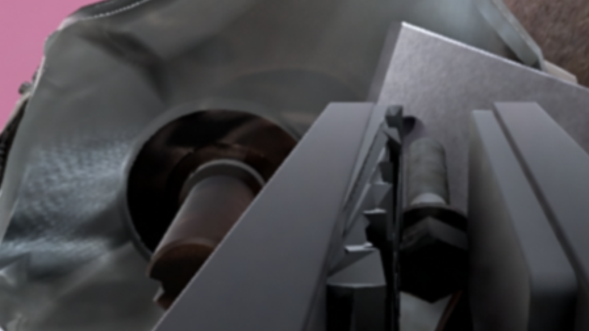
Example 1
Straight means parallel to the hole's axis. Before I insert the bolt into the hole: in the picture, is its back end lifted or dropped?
Dropped

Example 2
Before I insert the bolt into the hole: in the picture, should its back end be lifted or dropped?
Lifted

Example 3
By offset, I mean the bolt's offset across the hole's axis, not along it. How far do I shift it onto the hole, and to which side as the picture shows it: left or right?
0.9 mm to the left

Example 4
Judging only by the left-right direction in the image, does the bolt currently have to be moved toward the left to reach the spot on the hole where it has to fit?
Yes

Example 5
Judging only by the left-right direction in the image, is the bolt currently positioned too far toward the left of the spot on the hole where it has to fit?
No

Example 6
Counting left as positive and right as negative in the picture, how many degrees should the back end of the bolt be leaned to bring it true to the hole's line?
-8°
